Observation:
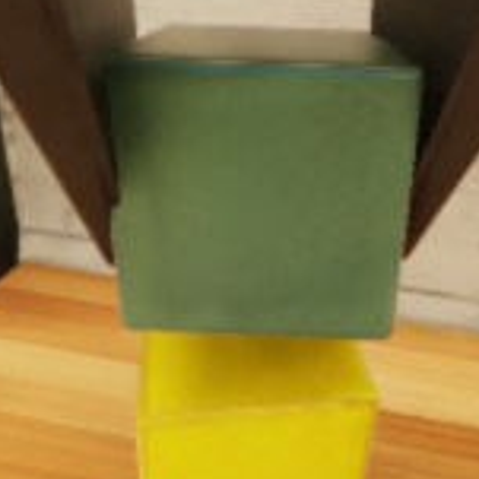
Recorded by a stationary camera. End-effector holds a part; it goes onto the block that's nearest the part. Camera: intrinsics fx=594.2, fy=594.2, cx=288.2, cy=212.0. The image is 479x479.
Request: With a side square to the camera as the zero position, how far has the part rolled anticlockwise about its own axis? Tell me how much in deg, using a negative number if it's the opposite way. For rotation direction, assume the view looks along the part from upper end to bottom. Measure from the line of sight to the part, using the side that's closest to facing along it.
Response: -3
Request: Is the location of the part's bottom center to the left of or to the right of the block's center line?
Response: right
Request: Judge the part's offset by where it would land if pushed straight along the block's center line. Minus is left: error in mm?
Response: 1.7 mm
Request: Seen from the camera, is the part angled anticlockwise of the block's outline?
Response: No
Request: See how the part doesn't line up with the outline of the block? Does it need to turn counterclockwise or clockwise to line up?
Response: counterclockwise
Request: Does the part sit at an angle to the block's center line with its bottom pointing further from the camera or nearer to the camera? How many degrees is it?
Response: 5° nearer
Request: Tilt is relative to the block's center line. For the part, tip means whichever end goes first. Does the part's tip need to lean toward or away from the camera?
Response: It needs to lean away from the camera.
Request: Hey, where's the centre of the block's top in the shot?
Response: (248, 328)
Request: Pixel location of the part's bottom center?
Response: (264, 273)
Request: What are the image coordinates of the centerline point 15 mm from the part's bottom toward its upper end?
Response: (266, 162)
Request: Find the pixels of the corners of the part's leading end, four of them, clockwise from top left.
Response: (172, 223), (366, 231), (394, 346), (117, 334)
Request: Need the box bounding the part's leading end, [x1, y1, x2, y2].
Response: [117, 223, 394, 346]
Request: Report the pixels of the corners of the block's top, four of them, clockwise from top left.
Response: (142, 274), (326, 266), (382, 397), (134, 420)
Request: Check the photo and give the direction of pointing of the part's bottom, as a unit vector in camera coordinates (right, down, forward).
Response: [-0.03, 0.92, 0.39]
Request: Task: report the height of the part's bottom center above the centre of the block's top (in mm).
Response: 8.8
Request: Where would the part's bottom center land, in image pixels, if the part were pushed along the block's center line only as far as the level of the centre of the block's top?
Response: (260, 328)
